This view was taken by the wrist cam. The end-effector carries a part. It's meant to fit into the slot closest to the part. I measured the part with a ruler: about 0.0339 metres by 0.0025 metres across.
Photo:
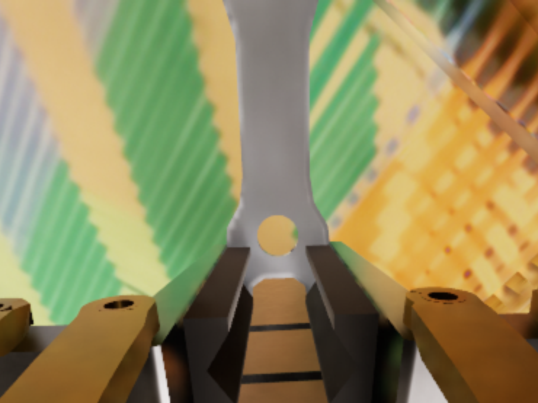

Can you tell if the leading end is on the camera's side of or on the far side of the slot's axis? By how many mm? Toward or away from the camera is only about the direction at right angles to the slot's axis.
Camera's side, 0.2 mm
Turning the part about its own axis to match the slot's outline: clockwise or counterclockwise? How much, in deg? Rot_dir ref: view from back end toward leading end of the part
Counterclockwise, 2 deg
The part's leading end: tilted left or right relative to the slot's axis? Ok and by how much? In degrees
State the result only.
Left, 1 deg
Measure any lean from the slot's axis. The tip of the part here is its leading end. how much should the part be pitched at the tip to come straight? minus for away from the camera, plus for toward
-3°
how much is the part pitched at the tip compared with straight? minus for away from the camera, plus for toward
+3°
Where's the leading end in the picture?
(279, 305)
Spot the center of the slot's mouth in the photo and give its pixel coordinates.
(282, 377)
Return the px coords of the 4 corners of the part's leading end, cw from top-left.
(240, 305), (320, 303), (320, 306), (240, 308)
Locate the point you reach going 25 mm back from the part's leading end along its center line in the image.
(277, 234)
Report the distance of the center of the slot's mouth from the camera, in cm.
15.5 cm
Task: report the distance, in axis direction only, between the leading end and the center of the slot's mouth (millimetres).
32.0 mm
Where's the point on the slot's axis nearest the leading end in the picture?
(278, 305)
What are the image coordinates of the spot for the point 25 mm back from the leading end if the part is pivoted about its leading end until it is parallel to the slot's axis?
(276, 235)
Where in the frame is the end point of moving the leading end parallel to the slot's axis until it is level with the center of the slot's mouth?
(283, 377)
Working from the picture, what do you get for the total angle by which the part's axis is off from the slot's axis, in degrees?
3 deg
